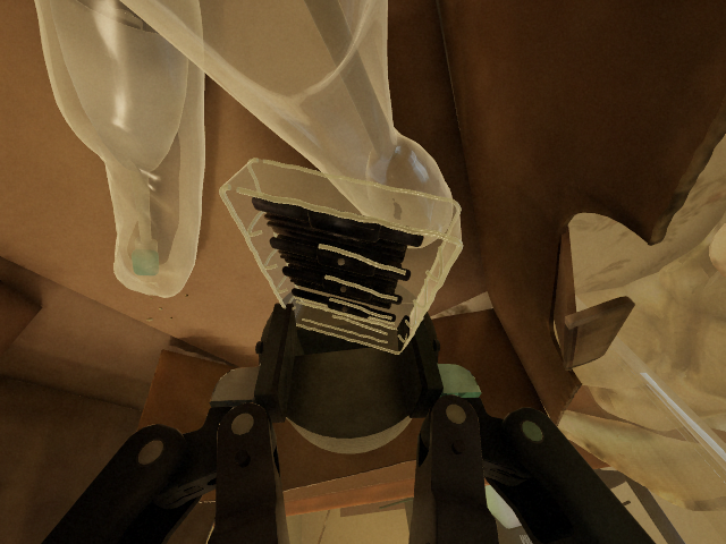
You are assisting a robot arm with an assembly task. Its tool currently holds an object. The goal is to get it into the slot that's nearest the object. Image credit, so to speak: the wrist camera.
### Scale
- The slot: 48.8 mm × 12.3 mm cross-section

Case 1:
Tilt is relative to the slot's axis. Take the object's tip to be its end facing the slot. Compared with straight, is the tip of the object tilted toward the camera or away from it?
The tip is tilted 10° away from the camera.
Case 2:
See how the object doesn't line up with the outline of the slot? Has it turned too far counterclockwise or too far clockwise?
clockwise
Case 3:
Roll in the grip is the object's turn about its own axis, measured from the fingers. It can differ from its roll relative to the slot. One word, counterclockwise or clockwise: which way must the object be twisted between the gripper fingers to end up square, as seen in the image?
counterclockwise
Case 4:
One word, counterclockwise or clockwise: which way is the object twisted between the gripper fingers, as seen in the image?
clockwise
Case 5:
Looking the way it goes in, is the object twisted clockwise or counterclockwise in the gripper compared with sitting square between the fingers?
It's twisted clockwise in the gripper.
